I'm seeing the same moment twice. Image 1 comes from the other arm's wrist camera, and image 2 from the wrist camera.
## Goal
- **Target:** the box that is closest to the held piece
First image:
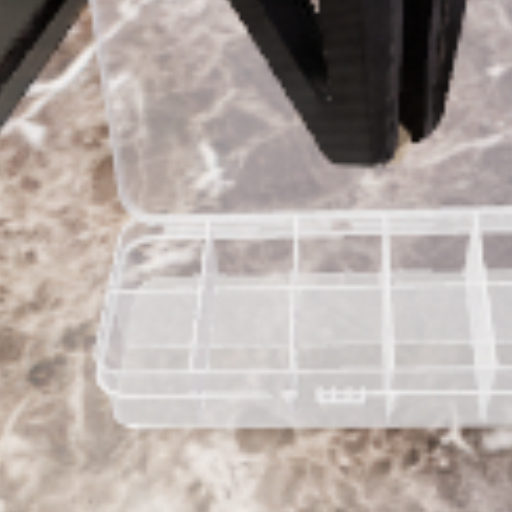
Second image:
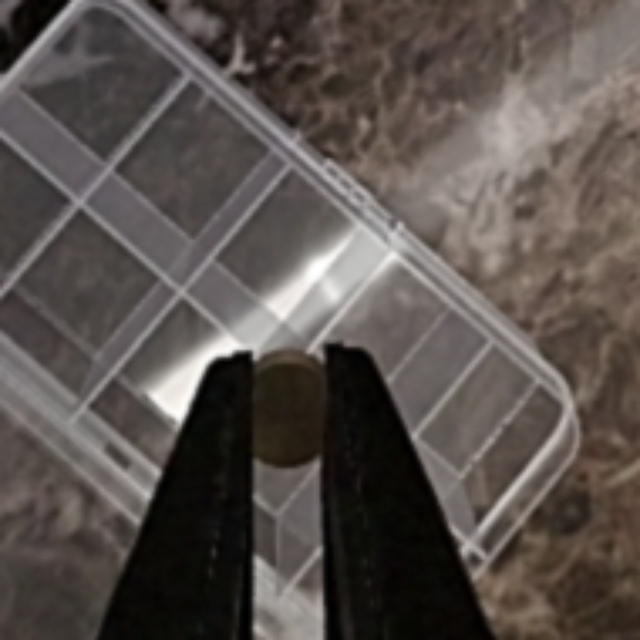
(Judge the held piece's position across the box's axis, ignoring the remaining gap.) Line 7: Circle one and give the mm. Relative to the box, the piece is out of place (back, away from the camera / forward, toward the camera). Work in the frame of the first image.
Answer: Forward, toward the camera, 6.9 mm
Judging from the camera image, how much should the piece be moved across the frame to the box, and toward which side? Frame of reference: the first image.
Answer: 6.9 mm toward the left
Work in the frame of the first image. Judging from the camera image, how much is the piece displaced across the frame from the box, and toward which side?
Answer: 6.9 mm toward the right
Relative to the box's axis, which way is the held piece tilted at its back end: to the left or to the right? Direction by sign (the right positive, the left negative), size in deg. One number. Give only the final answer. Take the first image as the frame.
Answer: 0.2
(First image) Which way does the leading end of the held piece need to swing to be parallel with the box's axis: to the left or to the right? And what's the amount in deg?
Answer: 0.2 degrees right
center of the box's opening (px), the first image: x=341, y=327
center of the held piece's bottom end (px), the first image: x=378, y=155
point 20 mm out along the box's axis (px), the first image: x=342, y=258
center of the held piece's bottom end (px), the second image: x=286, y=391
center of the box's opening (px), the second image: x=287, y=271
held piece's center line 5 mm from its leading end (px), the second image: x=287, y=419
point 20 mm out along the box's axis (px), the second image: x=287, y=335
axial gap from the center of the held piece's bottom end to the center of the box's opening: 48.4 mm
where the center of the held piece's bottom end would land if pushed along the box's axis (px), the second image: x=285, y=218
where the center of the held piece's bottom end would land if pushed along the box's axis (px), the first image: x=368, y=346
